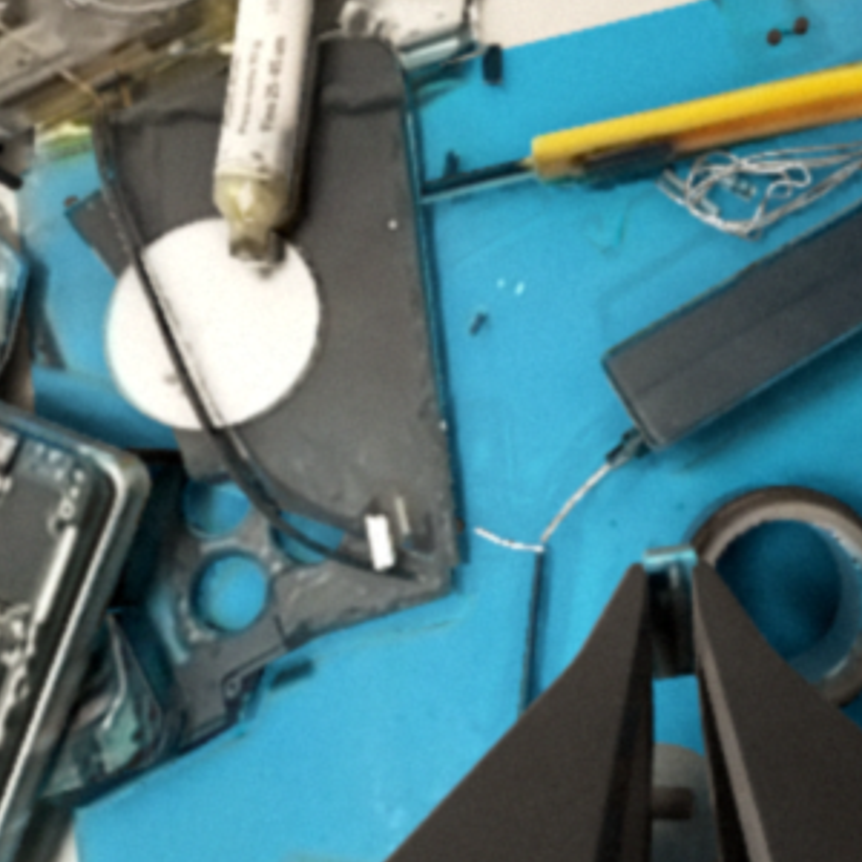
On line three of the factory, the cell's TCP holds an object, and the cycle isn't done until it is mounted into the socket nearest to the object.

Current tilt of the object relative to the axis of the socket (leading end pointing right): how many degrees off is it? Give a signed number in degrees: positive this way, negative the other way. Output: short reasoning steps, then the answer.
Leading end at [675, 670]
20 mm back along its center line: [671, 591]
If it were straight, that would be at [677, 577]
The difference has a component of 6.2 px left
At about 5.54 px/mm, that's 6.2 / 5.54 = 1.1 mm
Its tail end leans asin(1.1 / 20) = 3° that way, so its leading end points right
Answer: 3
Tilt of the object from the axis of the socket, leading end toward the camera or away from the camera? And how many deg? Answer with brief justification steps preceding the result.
Leading end at [675, 670]
20 mm back along its center line: [671, 591]
If it were straight, that would be at [677, 577]
The difference has a component of 12.7 px toward the camera
At about 3.1 px/mm, that's 12.7 / 3.1 = 4.1 mm
Its tail end leans asin(4.1 / 20) = 12° that way, so its leading end points away from the camera
Answer: away, 12°
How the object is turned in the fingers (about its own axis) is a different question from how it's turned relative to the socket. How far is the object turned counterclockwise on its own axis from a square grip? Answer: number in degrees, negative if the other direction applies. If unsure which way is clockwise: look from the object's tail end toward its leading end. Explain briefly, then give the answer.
Across its leading end, its midline runs from [651, 674] to [699, 667]
Square in the fingers, that would run from [651, 671] to [699, 670]
So it's rolled about 7° counterclockwise
Answer: 7
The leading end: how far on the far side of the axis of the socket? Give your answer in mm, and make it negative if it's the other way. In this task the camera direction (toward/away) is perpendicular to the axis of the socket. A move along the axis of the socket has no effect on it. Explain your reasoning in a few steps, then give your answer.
Leading end at [675, 670], socket at [660, 802]
Gap along the axis ≈ 13.3 mm
Pushed straight in, it lands at [674, 729]
Its miss has a component of 73.8 px away from the camera
Scale that way ≈ 4.63 px/mm
Offset = 73.8 / 4.63 = 15.9 mm
Answer: 15.9
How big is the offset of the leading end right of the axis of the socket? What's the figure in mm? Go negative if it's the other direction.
2.2
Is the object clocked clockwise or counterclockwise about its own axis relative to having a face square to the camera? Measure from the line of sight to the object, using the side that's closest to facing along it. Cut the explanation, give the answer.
counterclockwise
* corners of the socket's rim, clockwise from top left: [628, 786], [692, 787], [695, 819], [627, 819]
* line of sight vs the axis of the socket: 42°
